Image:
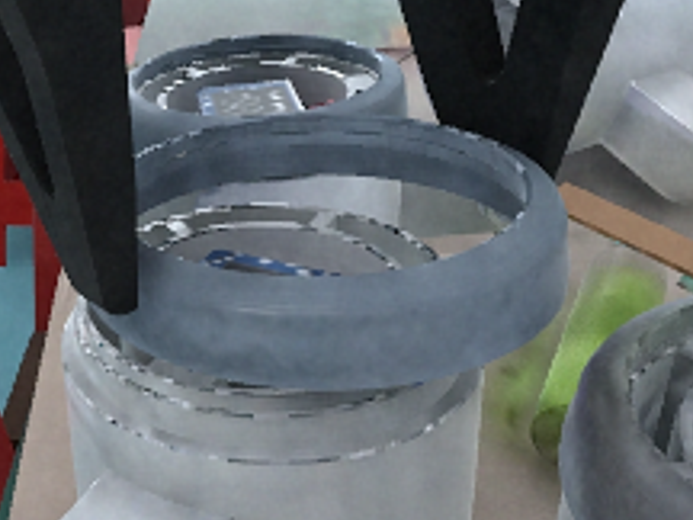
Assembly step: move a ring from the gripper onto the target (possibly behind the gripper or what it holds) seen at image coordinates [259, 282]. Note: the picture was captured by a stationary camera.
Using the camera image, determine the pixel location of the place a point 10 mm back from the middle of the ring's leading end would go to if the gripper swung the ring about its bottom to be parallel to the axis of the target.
(308, 192)
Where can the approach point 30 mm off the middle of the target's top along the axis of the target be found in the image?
(256, 78)
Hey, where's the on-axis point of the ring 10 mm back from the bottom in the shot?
(307, 192)
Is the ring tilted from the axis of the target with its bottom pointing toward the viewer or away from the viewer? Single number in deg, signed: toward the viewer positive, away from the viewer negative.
+1.2
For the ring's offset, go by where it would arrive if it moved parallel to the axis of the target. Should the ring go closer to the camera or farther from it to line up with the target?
Farther
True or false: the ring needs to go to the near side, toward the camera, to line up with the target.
False
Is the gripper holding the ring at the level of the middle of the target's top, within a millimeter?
no
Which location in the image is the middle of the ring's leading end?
(308, 260)
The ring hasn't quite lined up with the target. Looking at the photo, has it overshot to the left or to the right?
It has overshot to the right.
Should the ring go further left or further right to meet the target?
left
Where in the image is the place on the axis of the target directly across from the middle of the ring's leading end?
(259, 249)
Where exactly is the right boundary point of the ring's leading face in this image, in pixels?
(561, 258)
